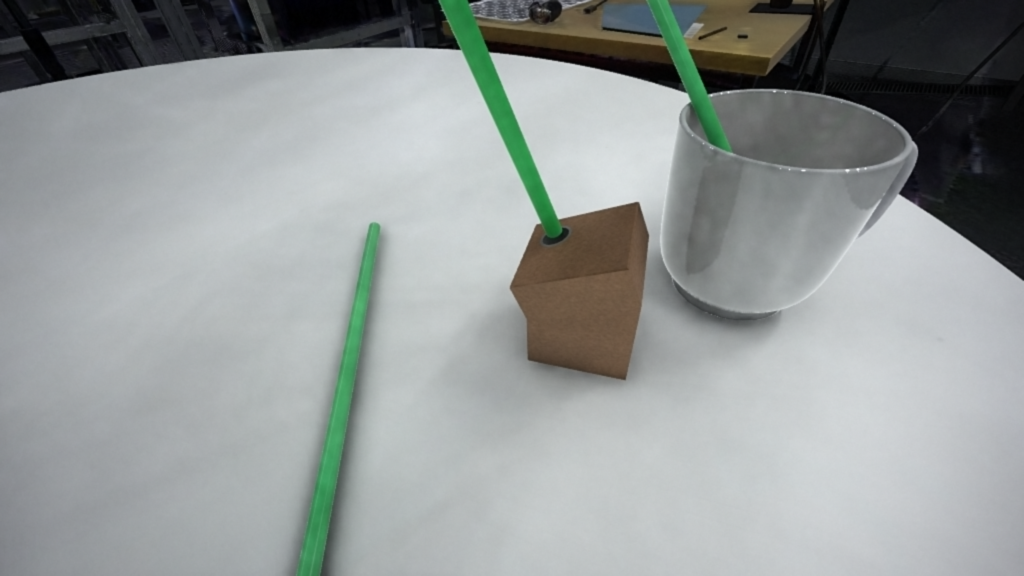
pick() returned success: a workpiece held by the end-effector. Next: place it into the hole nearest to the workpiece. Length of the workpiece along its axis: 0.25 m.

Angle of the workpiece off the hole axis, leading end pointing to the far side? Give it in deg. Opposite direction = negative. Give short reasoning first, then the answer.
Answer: If it were straight, the workpiece would be seen about 61° from end-on
It's seen about 46° from end-on
Its rear end leans 61 - 46 = 15° to the near side, so its leading end points to the far side
Final answer: 15

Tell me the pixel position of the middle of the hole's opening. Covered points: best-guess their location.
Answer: (555, 236)

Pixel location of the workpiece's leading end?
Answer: (554, 231)

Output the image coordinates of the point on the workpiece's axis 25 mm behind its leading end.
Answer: (537, 193)

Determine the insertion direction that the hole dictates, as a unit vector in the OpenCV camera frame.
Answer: [0.41, 0.74, 0.54]

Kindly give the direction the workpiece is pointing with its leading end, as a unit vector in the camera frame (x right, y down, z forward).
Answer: [0.36, 0.57, 0.74]

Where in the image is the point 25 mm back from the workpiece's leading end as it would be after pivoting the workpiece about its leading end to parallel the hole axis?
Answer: (534, 186)

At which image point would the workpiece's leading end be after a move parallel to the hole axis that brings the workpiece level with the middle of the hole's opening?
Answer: (556, 235)
